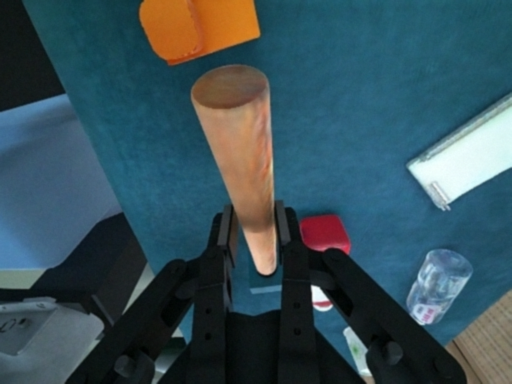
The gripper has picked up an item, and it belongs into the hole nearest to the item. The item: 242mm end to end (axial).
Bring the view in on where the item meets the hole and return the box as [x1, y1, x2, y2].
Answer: [210, 180, 310, 280]
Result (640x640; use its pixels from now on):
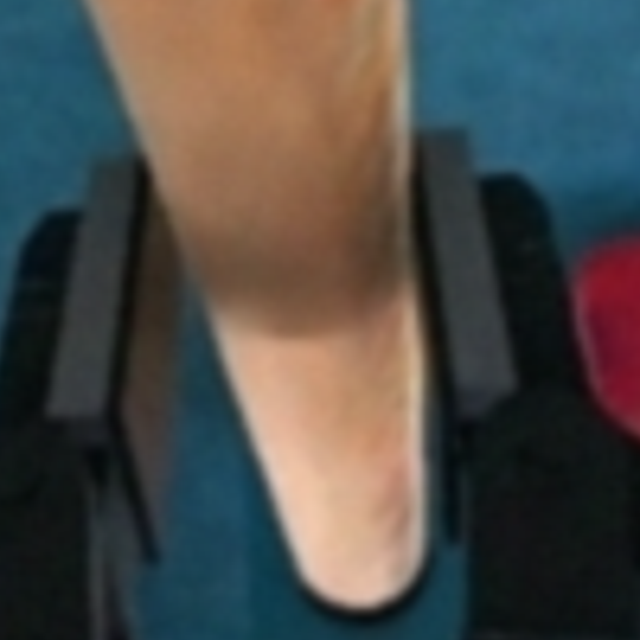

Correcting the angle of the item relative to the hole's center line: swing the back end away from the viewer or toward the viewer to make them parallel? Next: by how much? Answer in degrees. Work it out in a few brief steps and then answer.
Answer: If it were straight, the item would be seen about 21° from end-on
It's seen about 14° from end-on
Its back end leans 21 - 14 = 7° toward the viewer, so its leading end points away from the viewer
So: Away, 7°

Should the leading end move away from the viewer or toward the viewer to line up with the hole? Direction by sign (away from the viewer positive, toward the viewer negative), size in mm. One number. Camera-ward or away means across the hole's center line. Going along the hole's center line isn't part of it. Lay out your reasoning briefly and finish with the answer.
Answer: Leading end at [358, 539], hole at [361, 553]
Gap along the axis ≈ 15.7 mm
Pushed straight in, it lands at [365, 567]
Its miss has a component of 15.0 px toward the viewer
Scale that way ≈ 4.78 px/mm
Offset = 15.0 / 4.78 = 3.1 mm
So: 3.1

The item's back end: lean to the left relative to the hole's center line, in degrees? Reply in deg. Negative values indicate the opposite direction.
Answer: 0
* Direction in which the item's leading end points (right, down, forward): [0.09, 0.52, 0.85]
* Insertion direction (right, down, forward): [0.12, 0.63, 0.77]
